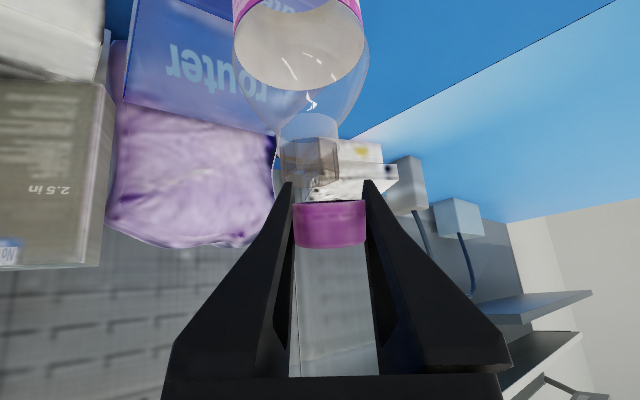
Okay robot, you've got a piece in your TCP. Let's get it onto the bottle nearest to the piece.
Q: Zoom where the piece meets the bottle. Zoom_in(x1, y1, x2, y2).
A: zoom_in(220, 100, 390, 270)
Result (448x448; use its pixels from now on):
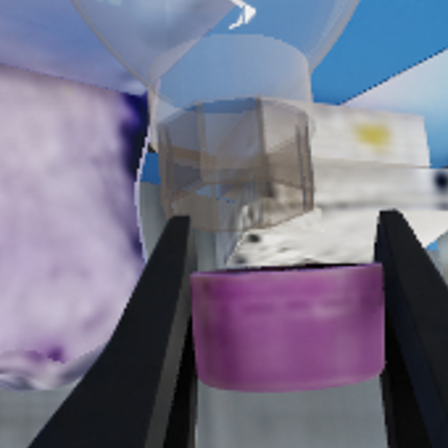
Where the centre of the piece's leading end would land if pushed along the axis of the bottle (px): (279, 210)

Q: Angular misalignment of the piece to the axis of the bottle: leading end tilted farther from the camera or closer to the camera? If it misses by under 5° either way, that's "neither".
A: Closer
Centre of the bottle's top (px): (239, 207)
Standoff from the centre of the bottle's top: 9.4 mm

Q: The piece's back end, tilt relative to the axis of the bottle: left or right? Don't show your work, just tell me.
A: Left
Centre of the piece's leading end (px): (285, 267)

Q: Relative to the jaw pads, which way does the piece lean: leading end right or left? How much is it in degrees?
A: Left, 2°
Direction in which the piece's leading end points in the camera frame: [-0.06, -1.00, -0.03]
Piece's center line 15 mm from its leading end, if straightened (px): (294, 363)
